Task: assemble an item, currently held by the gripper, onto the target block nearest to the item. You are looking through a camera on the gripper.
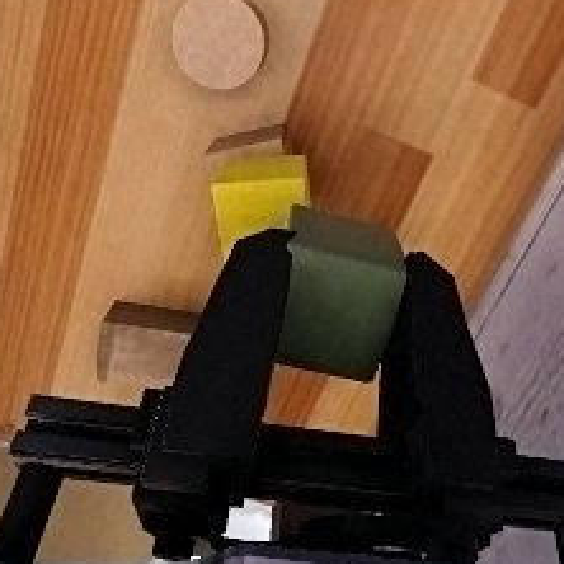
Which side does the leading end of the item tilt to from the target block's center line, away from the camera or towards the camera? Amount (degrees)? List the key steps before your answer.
Leading end at [328, 266]
20 mm back along its center line: [331, 303]
If it were straight, that would be at [331, 303]
The difference has a component of 0.4 px towards the camera
At about 4.05 px/mm, that's 0.4 / 4.05 = 0.1 mm
Its tail end leans asin(0.1 / 20) = 0° that way
Answer: 0°
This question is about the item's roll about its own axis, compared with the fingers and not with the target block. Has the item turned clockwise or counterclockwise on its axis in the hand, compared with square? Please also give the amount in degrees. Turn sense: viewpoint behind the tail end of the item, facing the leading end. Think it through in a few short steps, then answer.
Across its leading end, its midline runs from [277, 253] to [379, 278]
Square in the fingers, that would run from [276, 258] to [380, 274]
So it's rolled about 6° clockwise
Answer: clockwise, 6°
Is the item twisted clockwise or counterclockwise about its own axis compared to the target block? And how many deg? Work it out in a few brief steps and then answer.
Across its leading end, its midline runs from [277, 253] to [379, 278]
Matched to the target block, that would run from [275, 270] to [381, 262]
So it's rolled about 20° clockwise
Answer: clockwise, 20°
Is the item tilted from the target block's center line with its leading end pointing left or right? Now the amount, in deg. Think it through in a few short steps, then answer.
Leading end at [328, 266]
20 mm back along its center line: [331, 303]
If it were straight, that would be at [331, 303]
The difference has a component of 0.7 px left
At about 4.56 px/mm, that's 0.7 / 4.56 = 0.2 mm
Its tail end leans asin(0.2 / 20) = 1° that way, so its leading end points right
Answer: right, 1°
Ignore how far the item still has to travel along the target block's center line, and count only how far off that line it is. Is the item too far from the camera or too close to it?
Too close to the camera, by 2.0 mm.
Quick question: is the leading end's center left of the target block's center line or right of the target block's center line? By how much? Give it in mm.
right, 18.4 mm
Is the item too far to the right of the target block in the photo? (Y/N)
Y
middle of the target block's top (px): [263, 226]
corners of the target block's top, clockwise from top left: [209, 184], [305, 176], [314, 265], [224, 272]
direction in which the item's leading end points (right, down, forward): [-0.03, -0.42, 0.91]
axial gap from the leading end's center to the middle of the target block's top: 30.7 mm
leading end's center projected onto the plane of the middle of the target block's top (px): [325, 224]
